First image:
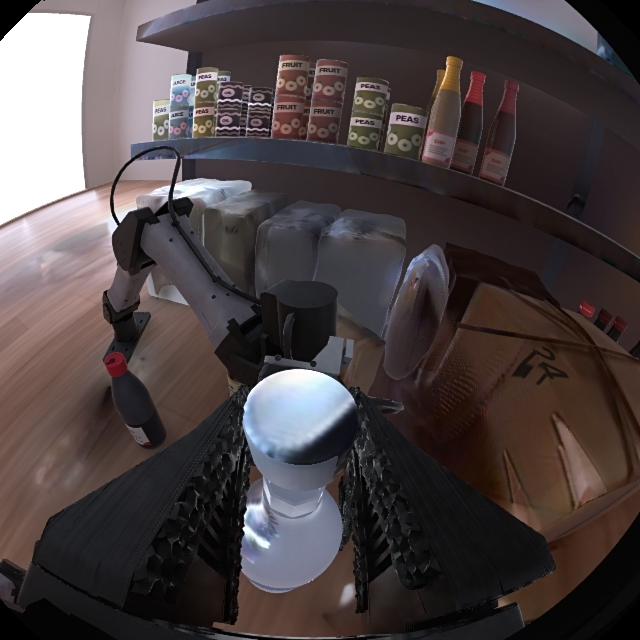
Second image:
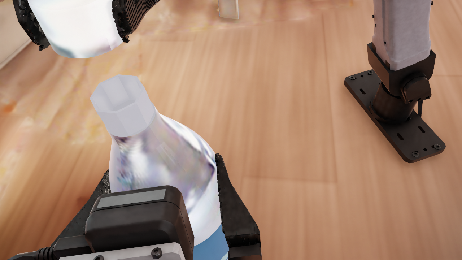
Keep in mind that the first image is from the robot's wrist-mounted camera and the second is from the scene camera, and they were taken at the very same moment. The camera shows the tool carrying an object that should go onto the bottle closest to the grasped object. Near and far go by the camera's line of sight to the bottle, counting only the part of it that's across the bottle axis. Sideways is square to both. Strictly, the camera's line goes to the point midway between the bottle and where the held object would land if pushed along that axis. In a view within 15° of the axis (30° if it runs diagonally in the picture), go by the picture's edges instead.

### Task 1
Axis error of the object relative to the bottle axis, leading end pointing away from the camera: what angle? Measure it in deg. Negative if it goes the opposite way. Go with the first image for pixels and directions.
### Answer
2
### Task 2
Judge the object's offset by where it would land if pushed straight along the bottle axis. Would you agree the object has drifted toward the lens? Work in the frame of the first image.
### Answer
Yes
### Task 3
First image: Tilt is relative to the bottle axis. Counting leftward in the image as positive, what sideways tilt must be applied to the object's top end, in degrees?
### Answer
-4°
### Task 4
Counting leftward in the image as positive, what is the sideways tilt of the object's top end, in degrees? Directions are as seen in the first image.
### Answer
4°
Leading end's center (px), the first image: (300, 446)
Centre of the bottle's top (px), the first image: (295, 475)
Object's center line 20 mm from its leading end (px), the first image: (299, 415)
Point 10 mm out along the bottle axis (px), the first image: (296, 466)
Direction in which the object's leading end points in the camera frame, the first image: [-0.05, 0.79, 0.61]
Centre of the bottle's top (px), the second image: (117, 92)
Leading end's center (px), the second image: (91, 37)
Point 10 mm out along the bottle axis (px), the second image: (110, 79)
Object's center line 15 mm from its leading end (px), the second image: (78, 6)
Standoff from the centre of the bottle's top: 34 mm
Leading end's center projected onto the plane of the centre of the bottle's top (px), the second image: (117, 88)
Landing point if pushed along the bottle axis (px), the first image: (294, 481)
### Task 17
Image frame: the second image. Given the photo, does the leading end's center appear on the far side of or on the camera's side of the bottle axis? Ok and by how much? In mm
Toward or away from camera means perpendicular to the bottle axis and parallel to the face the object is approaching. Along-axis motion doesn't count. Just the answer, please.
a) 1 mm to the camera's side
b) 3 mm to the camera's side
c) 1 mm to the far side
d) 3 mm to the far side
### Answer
d
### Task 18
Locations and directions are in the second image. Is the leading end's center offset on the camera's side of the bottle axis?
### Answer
No
